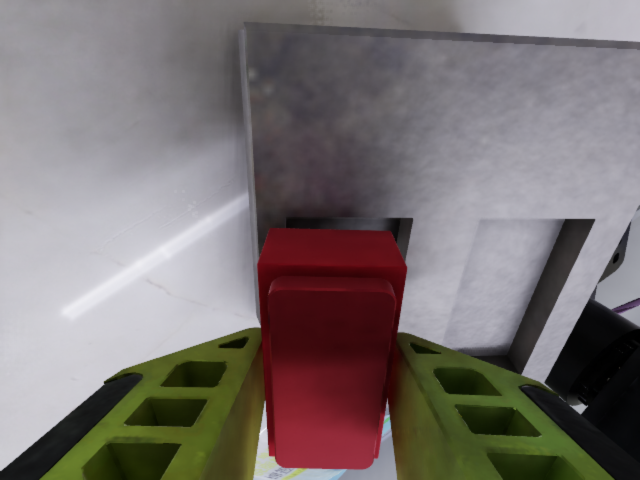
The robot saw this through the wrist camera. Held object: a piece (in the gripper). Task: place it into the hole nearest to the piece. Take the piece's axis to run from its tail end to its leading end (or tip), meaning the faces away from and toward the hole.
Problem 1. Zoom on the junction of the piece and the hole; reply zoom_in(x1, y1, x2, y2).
zoom_in(110, 110, 480, 480)
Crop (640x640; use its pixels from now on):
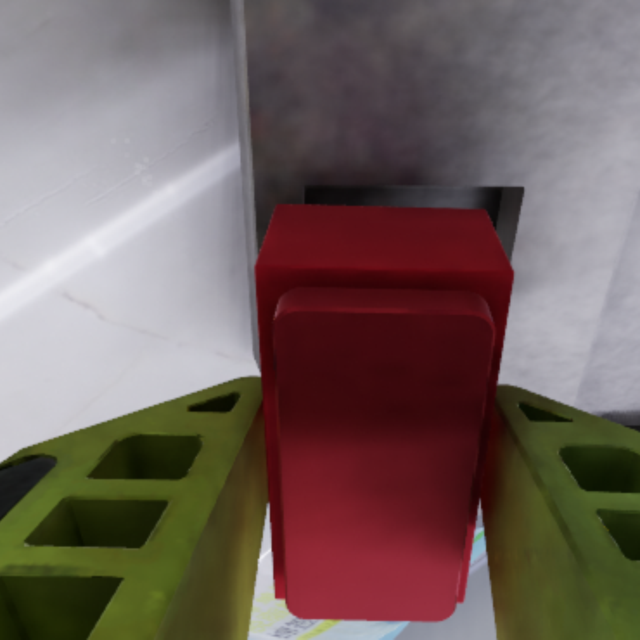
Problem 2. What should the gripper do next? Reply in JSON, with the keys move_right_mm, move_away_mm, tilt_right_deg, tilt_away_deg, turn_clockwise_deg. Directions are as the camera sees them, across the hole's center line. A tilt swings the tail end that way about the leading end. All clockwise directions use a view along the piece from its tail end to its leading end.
{"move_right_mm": 5.5, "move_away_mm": 3.2, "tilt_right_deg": 4, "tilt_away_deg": 5, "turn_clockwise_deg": 1}
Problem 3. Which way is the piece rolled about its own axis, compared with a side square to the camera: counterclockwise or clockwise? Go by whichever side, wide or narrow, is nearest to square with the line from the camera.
clockwise
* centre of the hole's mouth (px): (400, 349)
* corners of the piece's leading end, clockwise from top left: (275, 203), (486, 208), (449, 506), (287, 502)
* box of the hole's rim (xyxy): [302, 185, 525, 472]
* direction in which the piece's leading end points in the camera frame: [0.00, -0.43, 0.90]
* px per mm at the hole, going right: 5.3
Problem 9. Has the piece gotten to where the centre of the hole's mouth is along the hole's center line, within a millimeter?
no
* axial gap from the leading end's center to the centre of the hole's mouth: 0.0091 m
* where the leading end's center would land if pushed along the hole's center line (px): (370, 340)
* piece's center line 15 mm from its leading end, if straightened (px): (382, 445)
